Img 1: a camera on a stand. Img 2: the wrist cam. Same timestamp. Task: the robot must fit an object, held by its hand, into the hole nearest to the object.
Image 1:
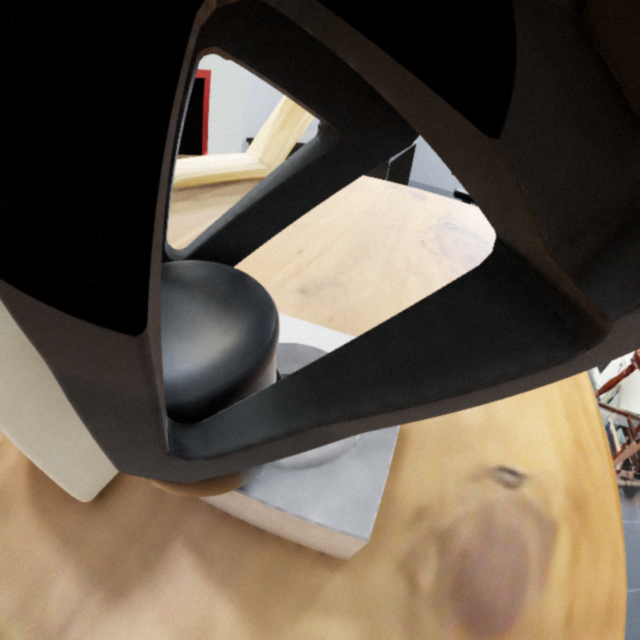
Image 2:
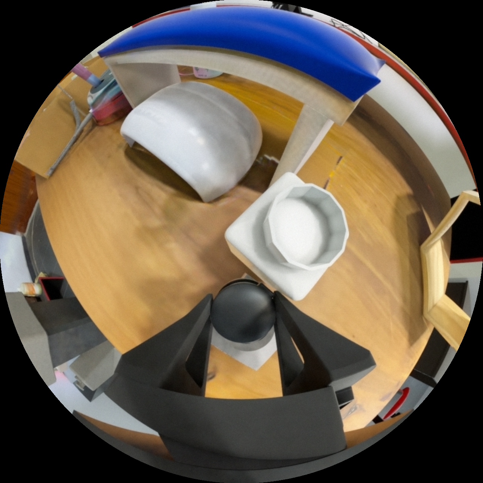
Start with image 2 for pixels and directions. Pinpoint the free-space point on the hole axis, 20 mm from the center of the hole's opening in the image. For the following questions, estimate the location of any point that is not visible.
(251, 339)
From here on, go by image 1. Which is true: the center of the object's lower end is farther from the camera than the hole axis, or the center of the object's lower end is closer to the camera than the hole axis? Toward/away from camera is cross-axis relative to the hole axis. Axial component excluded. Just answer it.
Closer
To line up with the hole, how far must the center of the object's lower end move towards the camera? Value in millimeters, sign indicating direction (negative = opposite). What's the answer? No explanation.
-7
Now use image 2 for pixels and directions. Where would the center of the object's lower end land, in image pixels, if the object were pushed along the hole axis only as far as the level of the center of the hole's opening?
(242, 302)
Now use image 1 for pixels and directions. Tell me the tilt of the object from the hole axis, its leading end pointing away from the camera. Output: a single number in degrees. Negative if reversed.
0
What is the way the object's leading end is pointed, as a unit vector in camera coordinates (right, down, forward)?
[-0.10, 0.78, 0.62]
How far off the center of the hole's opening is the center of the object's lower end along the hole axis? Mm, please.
4 mm
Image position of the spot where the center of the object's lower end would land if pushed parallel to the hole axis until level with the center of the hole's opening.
(203, 425)
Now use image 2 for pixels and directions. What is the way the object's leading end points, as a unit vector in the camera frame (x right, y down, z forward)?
[-0.04, 0.14, 0.99]
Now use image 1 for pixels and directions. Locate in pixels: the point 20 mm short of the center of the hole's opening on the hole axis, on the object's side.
(293, 346)
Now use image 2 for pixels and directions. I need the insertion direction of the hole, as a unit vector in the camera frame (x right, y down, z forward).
[-0.04, 0.13, 0.99]
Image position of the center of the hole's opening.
(248, 329)
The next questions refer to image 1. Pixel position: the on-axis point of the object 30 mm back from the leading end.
(178, 329)
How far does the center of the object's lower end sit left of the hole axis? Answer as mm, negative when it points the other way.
25
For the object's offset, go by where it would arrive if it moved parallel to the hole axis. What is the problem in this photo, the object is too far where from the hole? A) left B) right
A
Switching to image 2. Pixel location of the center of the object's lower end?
(243, 303)
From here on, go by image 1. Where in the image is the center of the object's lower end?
(201, 417)
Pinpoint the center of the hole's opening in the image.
(290, 397)
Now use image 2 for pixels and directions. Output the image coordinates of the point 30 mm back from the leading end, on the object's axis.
(245, 314)
